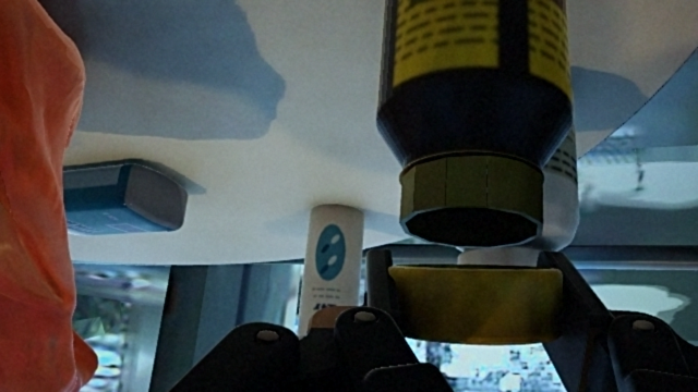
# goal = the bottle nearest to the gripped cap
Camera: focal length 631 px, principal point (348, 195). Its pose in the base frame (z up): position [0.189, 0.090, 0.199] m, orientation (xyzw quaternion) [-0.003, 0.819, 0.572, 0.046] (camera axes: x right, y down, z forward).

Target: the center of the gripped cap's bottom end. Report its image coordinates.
(472, 265)

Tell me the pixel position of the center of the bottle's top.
(470, 229)

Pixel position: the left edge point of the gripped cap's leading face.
(387, 263)

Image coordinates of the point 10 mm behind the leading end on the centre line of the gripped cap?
(471, 306)

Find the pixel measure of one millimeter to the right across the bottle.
4.0

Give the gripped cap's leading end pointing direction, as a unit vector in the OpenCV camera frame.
[0.02, -1.00, 0.08]

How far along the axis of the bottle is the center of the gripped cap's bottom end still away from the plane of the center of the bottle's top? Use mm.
10 mm

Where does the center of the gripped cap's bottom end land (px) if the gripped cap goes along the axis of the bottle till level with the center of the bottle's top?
(472, 225)

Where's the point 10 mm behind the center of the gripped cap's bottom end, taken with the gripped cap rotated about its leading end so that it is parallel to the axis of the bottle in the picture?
(471, 306)

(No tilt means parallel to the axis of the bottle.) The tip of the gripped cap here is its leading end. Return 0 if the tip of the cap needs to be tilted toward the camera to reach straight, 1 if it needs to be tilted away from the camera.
1

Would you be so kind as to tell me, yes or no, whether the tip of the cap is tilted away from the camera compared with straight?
No

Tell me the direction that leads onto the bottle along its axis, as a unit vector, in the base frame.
[0.00, 0.00, -1.00]

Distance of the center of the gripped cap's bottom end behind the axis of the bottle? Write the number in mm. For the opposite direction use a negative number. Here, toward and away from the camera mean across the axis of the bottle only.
-3

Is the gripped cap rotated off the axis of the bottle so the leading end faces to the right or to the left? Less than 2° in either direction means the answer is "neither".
neither

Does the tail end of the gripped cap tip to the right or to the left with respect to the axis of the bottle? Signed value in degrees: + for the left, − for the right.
0
